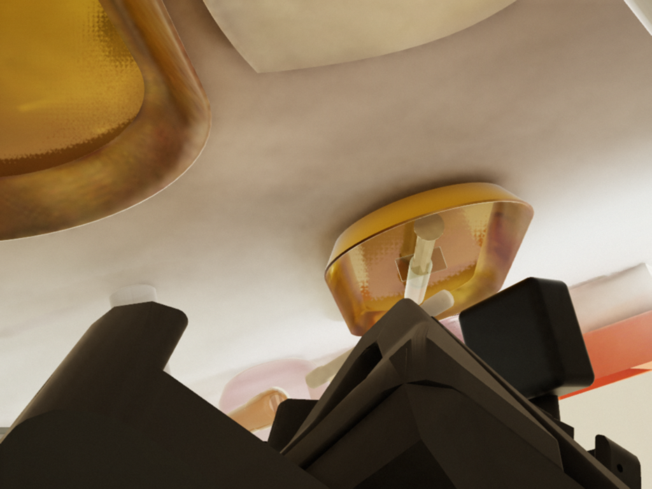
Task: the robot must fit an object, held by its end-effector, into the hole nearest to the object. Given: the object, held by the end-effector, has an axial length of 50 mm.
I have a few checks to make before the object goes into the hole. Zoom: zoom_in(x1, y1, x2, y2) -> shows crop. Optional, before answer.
zoom_in(240, 330, 350, 440)
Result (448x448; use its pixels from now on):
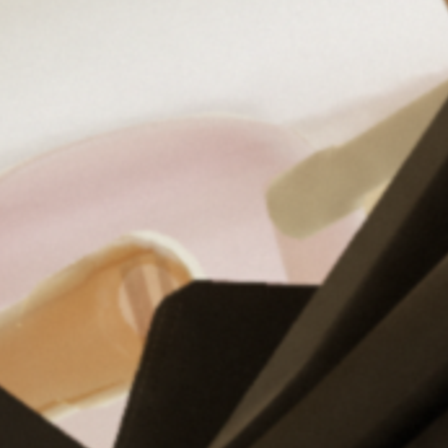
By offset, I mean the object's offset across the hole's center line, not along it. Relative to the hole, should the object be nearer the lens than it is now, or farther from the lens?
Nearer
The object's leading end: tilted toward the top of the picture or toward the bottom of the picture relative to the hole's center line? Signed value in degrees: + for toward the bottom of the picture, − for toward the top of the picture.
-1
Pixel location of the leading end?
[293, 207]
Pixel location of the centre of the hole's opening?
[150, 303]
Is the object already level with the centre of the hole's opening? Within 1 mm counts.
no
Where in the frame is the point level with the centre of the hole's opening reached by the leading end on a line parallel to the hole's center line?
[172, 284]
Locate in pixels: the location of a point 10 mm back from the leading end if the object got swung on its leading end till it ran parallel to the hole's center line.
[384, 149]
